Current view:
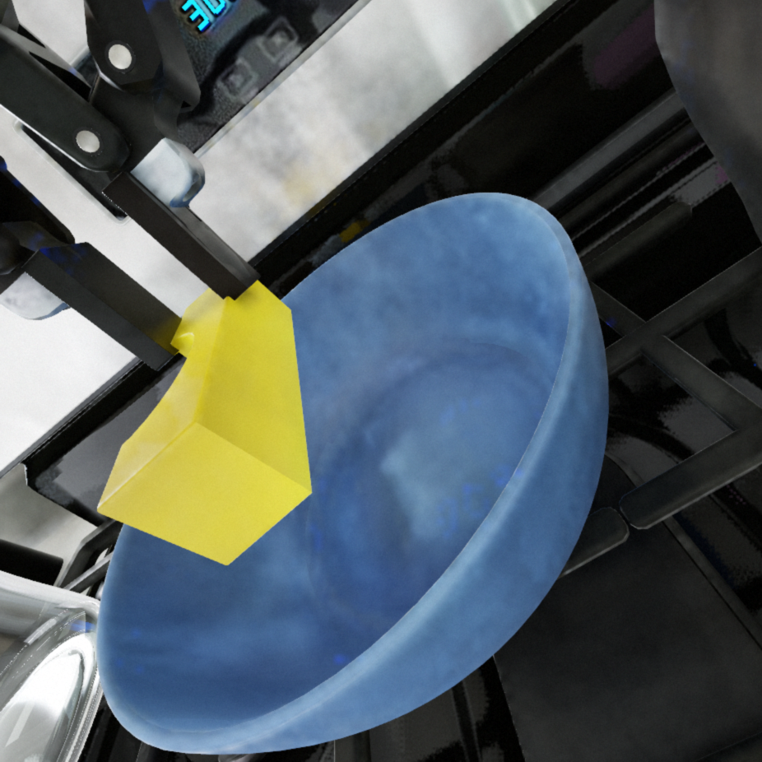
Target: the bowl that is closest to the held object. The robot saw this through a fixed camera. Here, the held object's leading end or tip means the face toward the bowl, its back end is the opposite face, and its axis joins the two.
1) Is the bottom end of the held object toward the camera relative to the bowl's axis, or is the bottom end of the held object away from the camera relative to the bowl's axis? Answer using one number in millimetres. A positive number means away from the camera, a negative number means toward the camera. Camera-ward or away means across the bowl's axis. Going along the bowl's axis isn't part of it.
-9.3

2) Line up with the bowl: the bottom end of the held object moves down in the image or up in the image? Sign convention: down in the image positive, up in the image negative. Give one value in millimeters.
-13.3

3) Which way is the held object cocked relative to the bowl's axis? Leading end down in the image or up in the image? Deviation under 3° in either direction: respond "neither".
neither

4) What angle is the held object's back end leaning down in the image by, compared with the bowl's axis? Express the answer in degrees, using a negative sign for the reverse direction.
+0.4
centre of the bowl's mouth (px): (311, 373)
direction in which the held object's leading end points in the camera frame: [0.58, 0.62, 0.53]
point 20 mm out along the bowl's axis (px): (261, 332)
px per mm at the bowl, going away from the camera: 1.3
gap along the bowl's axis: 9.1 mm
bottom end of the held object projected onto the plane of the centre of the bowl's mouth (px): (291, 416)
